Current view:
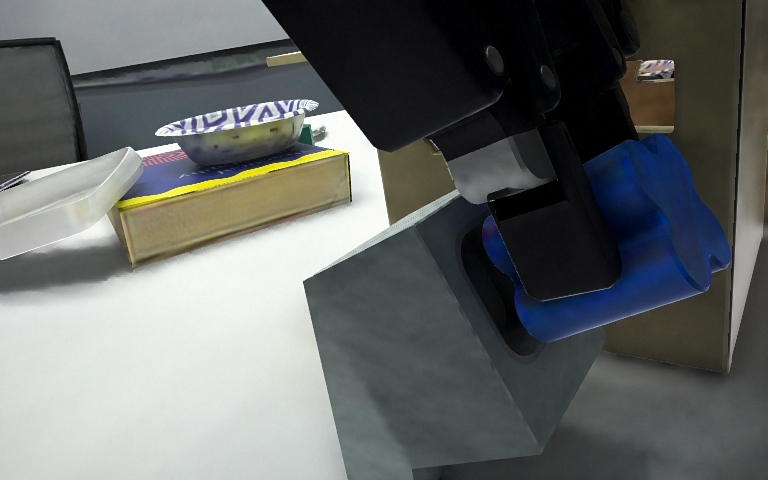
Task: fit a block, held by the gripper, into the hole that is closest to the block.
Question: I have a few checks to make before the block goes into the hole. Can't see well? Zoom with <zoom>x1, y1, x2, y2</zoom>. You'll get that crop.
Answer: <zoom>370, 80, 740, 450</zoom>
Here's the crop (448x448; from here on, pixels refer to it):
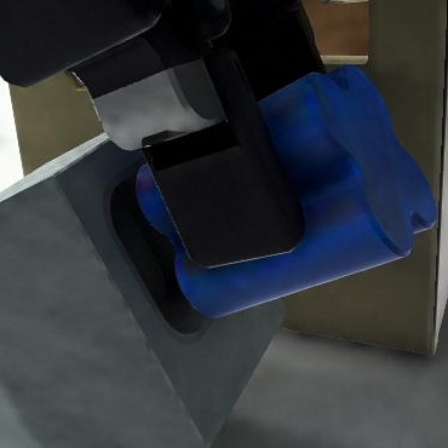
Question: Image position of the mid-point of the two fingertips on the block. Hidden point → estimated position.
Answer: (289, 219)
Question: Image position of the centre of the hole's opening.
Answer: (176, 238)
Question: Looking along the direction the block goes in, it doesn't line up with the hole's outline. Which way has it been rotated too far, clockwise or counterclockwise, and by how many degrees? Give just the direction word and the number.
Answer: clockwise 9.7
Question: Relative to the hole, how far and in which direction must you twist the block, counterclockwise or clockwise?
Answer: Twist it 9.7° counterclockwise.
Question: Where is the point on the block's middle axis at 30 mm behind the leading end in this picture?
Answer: (328, 173)
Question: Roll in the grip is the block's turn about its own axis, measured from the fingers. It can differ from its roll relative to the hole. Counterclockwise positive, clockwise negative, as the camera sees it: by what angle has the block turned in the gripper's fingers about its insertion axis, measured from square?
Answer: -7.4°
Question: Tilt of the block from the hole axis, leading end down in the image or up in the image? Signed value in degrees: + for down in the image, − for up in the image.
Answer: 2.7
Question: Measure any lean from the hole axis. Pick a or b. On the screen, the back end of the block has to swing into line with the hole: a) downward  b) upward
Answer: a
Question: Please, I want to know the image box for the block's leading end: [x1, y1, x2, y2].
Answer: [121, 143, 269, 332]
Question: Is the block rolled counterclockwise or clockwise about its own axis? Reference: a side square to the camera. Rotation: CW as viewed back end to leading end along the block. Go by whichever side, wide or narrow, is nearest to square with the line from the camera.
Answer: counterclockwise
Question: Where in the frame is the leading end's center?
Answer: (200, 228)
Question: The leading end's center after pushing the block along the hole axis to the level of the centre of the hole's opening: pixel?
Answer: (175, 237)
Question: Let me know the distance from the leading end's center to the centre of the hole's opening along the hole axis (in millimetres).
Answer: 7 mm
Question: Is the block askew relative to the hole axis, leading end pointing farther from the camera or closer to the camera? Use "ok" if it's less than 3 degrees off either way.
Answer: ok
